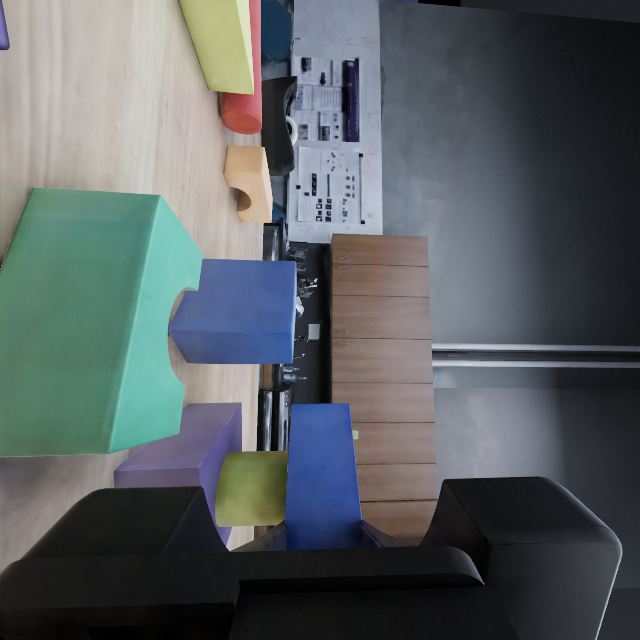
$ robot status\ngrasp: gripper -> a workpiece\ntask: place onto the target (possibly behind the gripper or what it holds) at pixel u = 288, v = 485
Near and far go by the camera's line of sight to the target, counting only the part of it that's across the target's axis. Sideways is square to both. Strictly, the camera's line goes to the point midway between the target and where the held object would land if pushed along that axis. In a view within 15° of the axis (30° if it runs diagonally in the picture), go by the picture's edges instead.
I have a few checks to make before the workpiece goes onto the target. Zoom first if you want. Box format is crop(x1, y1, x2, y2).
crop(180, 360, 440, 620)
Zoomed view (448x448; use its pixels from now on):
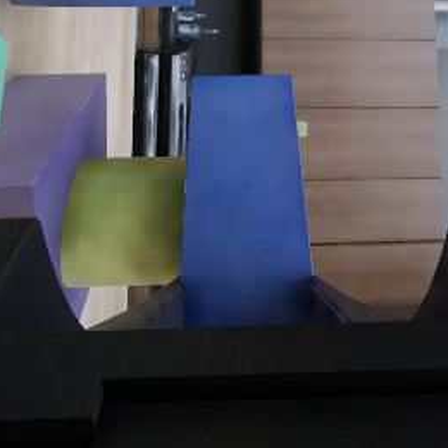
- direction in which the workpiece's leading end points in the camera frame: [-1.00, 0.02, -0.01]
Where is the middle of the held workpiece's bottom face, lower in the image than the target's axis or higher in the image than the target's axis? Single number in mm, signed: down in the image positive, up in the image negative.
1.5
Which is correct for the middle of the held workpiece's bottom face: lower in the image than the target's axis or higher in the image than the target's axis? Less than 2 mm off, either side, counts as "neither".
neither
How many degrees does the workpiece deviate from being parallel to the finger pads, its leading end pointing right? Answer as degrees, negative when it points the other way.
-89.9
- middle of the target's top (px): [186, 215]
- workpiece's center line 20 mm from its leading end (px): [249, 219]
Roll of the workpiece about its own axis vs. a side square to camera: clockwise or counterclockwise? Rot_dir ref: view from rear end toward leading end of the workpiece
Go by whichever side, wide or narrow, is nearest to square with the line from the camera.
clockwise
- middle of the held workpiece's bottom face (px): [194, 220]
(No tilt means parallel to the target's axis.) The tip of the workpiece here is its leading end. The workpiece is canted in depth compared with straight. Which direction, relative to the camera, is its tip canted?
Away from the camera
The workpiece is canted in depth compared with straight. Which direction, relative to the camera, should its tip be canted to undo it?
Toward the camera
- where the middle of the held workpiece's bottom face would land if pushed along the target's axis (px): [186, 220]
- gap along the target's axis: 2.8 mm
